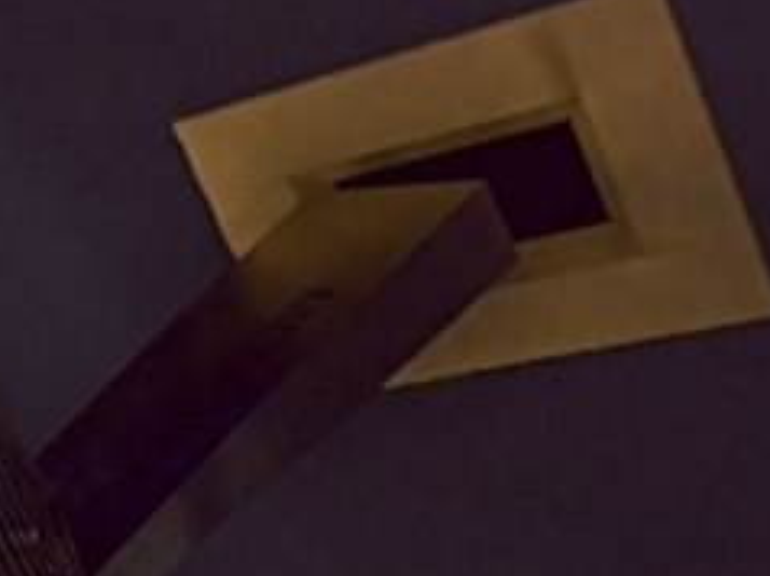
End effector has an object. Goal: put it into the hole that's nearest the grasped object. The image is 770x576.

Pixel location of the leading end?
(411, 224)
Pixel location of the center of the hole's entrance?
(458, 214)
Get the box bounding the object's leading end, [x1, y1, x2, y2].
[310, 179, 521, 264]
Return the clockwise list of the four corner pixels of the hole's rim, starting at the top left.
(300, 181), (574, 109), (629, 250), (356, 307)
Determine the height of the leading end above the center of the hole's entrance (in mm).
3 mm
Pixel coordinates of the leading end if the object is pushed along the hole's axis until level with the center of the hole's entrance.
(433, 192)
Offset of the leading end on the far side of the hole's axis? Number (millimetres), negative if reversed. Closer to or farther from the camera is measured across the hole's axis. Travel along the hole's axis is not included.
0
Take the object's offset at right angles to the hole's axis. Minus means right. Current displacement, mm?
2 mm
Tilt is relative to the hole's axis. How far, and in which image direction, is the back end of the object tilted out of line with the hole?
11° to the left
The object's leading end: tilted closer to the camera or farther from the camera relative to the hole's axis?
closer
